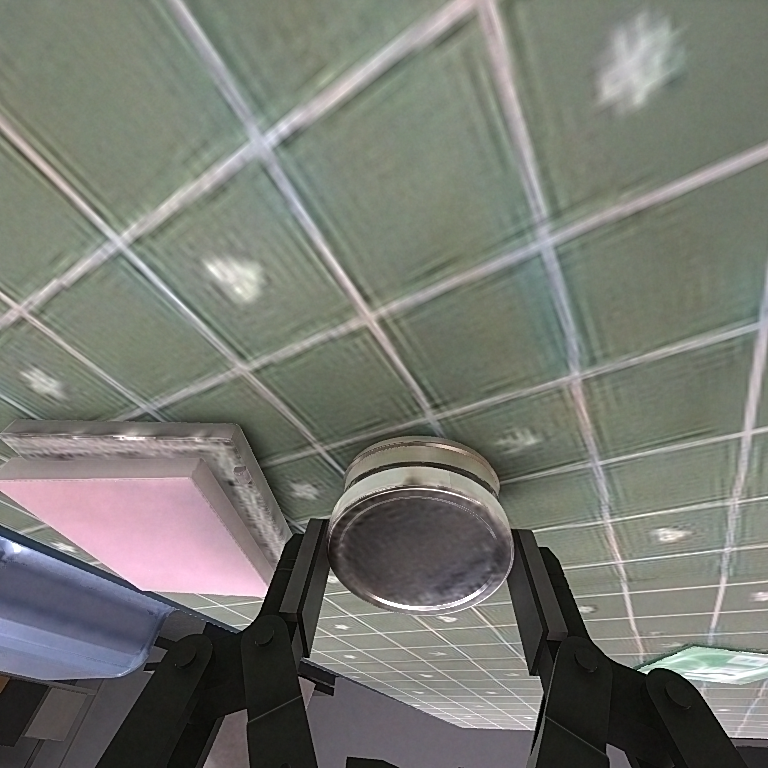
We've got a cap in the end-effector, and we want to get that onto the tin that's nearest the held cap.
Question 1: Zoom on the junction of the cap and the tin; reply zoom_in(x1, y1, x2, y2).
zoom_in(270, 360, 600, 690)
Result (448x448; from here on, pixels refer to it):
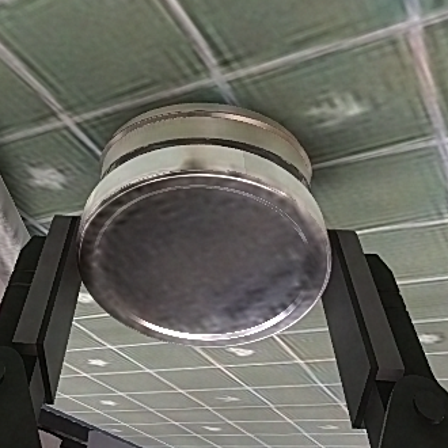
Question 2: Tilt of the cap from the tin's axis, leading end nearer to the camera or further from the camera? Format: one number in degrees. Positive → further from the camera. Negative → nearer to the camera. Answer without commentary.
+16
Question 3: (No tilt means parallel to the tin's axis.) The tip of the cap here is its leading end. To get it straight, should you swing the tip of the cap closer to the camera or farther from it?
closer
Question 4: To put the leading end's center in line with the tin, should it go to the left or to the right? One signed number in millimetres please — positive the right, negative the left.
+0.6
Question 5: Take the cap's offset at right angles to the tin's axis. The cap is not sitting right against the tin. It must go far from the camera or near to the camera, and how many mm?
Far from the camera, by 5.4 mm.
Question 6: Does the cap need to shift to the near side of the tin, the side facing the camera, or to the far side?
far
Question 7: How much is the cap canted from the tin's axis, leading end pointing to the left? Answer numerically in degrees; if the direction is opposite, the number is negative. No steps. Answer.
+1
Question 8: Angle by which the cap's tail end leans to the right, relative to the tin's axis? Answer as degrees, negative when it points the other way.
+1
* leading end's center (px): [200, 241]
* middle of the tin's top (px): [203, 200]
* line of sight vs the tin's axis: 61°
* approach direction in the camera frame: [0.08, -0.67, 0.74]
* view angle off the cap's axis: 48°
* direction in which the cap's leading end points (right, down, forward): [0.07, -0.44, 0.90]
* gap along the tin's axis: 15.3 mm
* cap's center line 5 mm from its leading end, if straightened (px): [200, 259]
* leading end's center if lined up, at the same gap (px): [202, 250]
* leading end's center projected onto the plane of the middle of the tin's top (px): [201, 191]
